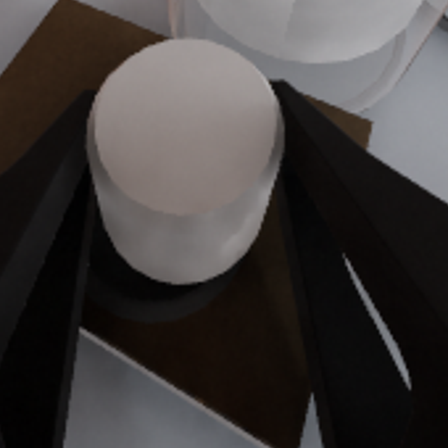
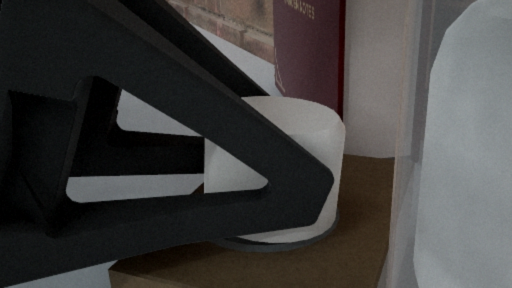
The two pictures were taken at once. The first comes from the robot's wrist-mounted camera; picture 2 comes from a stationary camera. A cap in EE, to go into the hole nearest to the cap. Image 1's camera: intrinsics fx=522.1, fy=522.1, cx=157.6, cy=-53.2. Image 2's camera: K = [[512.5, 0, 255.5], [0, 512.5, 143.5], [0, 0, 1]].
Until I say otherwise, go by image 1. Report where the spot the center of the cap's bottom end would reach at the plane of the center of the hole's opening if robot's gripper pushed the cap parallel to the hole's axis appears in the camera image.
(182, 189)
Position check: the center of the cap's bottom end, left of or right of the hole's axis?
Right
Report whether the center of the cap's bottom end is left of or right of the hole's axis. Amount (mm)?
6 mm right
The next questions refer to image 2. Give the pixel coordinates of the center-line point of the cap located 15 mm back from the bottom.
(271, 161)
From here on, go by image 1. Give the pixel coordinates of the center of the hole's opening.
(157, 197)
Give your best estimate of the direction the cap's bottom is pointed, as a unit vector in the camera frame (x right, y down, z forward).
[0.02, 0.72, 0.69]
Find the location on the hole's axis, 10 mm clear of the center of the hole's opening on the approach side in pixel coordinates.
(156, 182)
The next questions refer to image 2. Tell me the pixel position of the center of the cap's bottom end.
(269, 208)
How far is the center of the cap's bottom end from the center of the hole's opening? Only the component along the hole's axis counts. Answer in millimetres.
4 mm
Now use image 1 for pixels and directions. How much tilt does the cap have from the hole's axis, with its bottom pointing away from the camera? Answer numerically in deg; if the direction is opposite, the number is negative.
-4
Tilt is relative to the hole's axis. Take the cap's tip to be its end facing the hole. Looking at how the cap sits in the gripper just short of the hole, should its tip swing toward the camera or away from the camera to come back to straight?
Its tip should swing 4° away from the camera.
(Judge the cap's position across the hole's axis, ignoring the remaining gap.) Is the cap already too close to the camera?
No
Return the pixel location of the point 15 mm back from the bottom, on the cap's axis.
(183, 152)
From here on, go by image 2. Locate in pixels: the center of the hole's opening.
(263, 211)
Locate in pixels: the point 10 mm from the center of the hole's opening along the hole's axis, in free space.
(261, 181)
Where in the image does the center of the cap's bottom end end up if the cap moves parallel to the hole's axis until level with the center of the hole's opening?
(269, 220)
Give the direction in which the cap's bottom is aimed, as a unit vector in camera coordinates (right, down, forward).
[-0.03, 0.93, 0.37]
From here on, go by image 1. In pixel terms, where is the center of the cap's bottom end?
(183, 183)
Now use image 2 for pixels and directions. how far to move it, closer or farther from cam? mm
farther, 6 mm
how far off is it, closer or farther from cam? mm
closer, 6 mm
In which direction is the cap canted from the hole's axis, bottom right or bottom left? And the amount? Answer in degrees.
4° left
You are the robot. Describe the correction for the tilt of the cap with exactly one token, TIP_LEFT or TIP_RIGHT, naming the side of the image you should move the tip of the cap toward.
TIP_RIGHT
